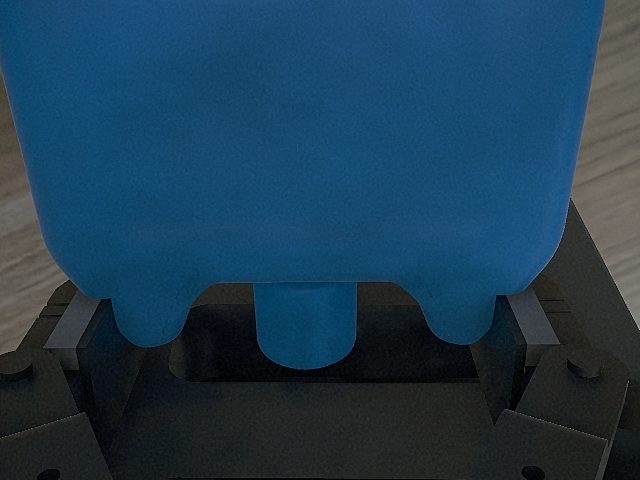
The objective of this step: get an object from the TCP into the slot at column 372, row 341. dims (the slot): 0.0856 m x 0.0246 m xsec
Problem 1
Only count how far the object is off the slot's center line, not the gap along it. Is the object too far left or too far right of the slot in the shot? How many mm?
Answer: Left, 13.5 mm
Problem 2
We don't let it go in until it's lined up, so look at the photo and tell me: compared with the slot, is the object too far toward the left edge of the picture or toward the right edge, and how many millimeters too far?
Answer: Toward the left edge, 13.5 mm
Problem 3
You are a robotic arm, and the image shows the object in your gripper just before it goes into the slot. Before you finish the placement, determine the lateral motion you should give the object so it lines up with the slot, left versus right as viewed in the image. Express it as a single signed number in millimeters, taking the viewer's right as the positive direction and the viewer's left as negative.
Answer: +13.5 mm
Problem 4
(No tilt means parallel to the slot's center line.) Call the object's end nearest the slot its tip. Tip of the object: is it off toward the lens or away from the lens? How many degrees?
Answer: Toward the lens, 3°
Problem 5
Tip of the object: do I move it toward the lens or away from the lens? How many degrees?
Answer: Away from the lens, 3°
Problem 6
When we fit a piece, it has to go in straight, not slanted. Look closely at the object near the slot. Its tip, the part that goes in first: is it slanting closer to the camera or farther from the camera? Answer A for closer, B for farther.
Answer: A
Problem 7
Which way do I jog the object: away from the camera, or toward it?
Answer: away
